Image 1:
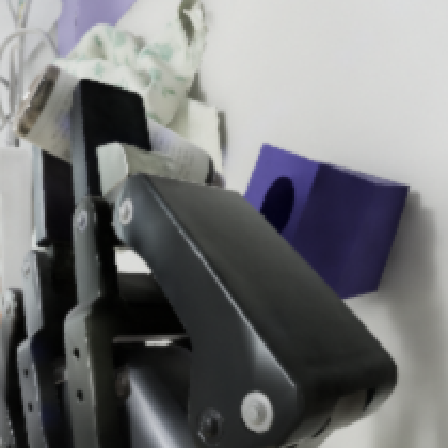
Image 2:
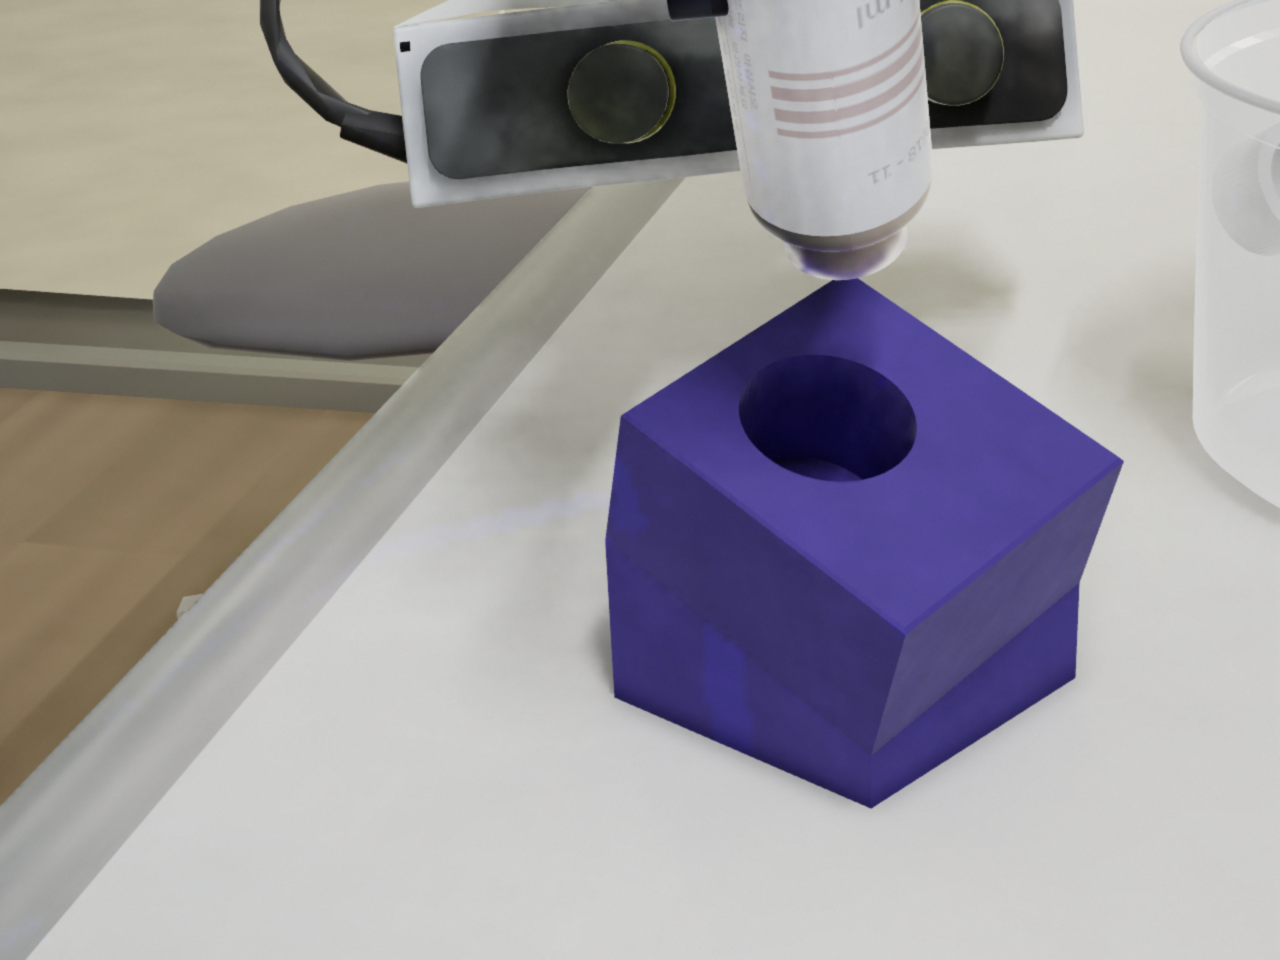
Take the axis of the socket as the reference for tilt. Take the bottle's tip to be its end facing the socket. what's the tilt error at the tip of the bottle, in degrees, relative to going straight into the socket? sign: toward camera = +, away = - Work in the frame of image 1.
-11°
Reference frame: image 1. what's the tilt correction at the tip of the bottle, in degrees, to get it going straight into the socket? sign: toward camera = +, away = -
+11°
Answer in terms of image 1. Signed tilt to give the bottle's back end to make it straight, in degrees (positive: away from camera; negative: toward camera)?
+11°
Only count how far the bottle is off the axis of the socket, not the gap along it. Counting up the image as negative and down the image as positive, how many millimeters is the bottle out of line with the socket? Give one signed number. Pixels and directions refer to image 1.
+2.1 mm
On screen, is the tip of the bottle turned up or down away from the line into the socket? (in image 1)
down
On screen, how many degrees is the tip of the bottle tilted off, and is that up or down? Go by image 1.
9°, down
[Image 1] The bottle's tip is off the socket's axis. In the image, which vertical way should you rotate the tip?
Up
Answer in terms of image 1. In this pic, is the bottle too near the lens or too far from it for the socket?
Too near
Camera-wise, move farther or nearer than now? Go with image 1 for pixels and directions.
Farther
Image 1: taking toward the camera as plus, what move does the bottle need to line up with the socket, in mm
-4.0 mm
